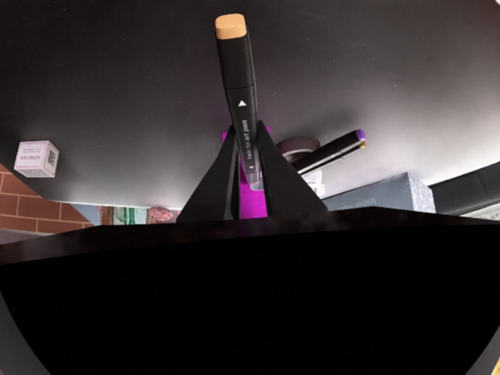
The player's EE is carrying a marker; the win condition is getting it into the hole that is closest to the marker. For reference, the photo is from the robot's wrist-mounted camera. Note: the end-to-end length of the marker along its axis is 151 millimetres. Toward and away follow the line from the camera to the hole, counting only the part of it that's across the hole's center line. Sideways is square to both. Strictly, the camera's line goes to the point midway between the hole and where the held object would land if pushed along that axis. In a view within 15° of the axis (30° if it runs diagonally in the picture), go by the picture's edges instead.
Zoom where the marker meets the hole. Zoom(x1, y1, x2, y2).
zoom(220, 130, 320, 230)
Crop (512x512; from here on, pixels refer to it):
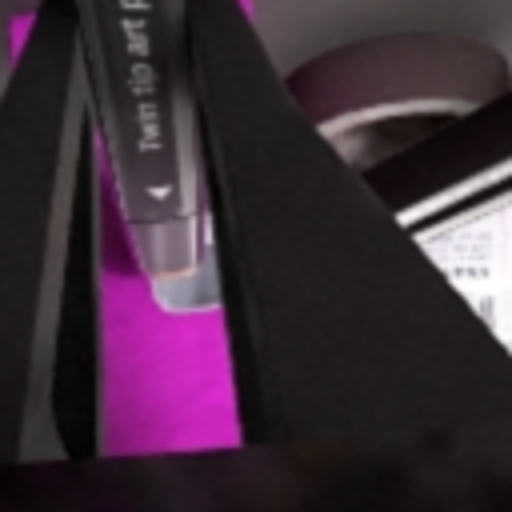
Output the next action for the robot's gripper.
Swing the marker's back end 6° left and 4° closer to the camera, pivoting on its leading end. Move the marker 4.0 mm right and 3.0 mm closer to the camera. Then push it straight in.
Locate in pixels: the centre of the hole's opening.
[198, 262]
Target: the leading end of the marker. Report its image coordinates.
[169, 251]
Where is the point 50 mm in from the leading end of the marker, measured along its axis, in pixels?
[149, 115]
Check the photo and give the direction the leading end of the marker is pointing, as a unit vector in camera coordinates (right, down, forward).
[0.07, 0.34, 0.94]
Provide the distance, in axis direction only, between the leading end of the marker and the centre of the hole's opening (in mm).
2.5 mm
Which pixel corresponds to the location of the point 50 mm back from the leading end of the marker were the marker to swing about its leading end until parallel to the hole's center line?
[124, 149]
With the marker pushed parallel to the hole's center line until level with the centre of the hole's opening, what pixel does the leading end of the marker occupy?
[171, 255]
